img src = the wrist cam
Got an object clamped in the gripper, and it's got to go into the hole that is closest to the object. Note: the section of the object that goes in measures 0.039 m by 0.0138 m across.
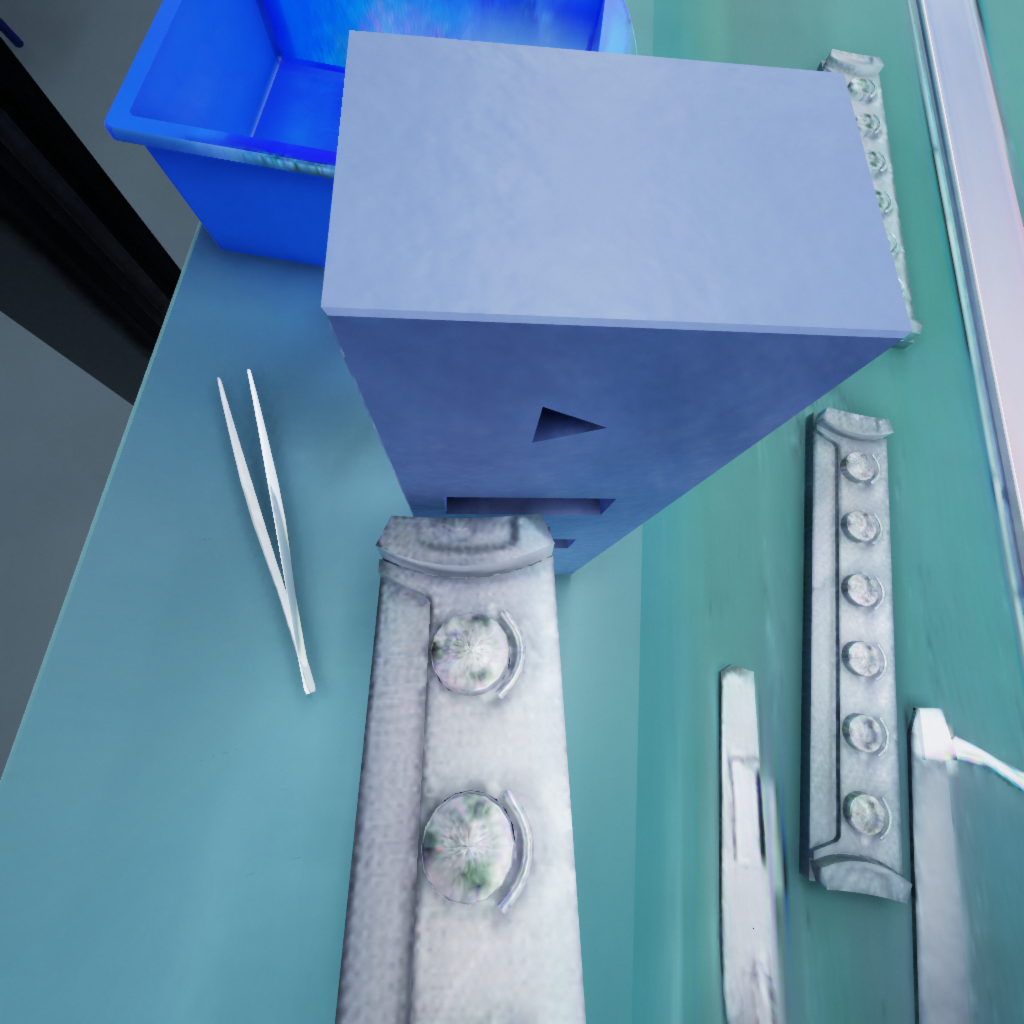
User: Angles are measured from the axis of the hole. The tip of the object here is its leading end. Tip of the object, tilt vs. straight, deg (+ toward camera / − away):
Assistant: -12°

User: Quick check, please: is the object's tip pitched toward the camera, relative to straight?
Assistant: No

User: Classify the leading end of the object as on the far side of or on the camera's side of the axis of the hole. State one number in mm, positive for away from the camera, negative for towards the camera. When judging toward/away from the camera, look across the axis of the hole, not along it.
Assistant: -0.8

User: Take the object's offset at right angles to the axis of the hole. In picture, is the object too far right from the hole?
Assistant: No

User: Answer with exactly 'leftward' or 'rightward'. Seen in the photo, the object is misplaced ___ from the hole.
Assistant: leftward

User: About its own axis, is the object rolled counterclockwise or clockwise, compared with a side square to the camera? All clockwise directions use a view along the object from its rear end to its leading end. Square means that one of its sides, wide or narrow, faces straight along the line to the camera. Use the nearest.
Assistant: Counterclockwise

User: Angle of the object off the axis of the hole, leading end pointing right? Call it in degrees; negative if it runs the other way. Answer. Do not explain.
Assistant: 0

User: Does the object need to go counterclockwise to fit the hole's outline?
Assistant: No

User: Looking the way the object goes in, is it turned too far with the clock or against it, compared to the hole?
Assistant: Against it

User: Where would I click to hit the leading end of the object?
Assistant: [467, 527]

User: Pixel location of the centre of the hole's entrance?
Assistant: [527, 506]

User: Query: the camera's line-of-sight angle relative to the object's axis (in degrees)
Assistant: 64

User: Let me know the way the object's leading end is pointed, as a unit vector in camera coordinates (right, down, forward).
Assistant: [-0.03, -0.89, 0.46]

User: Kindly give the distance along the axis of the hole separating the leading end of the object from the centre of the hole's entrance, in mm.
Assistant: 5.3

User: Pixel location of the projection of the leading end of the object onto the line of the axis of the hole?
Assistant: [528, 527]

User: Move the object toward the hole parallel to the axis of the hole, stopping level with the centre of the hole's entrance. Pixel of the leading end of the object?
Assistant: [468, 506]

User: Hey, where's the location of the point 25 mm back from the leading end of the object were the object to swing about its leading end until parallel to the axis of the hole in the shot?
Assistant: [466, 636]
